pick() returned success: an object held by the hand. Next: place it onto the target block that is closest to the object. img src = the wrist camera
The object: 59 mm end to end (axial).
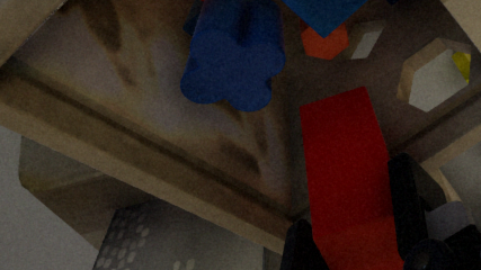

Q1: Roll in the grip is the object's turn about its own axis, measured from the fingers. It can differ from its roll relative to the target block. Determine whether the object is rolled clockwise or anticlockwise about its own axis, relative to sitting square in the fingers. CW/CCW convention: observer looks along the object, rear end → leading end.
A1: Clockwise

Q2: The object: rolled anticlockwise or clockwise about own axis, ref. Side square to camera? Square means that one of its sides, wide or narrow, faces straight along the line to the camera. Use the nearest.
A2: Anticlockwise

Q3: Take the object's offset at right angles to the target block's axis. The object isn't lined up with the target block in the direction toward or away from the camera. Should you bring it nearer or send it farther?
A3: Nearer

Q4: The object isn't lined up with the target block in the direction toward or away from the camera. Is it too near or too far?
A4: Too far

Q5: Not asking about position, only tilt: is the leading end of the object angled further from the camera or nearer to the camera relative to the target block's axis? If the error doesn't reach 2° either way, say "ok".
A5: ok

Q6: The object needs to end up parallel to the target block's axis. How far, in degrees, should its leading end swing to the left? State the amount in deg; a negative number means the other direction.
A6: -1

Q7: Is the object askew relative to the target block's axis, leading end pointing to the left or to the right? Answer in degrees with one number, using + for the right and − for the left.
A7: -1

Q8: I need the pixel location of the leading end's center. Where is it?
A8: (340, 119)

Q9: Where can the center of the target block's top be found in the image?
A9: (325, 40)

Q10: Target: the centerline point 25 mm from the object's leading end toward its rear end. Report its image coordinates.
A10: (350, 164)

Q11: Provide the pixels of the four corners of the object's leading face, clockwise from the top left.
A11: (297, 104), (365, 84), (379, 132), (318, 151)

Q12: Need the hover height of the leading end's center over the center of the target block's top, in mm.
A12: 52.0

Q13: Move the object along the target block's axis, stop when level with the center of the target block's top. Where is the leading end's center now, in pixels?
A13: (327, 52)

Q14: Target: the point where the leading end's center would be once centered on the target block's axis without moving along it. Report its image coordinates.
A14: (338, 105)
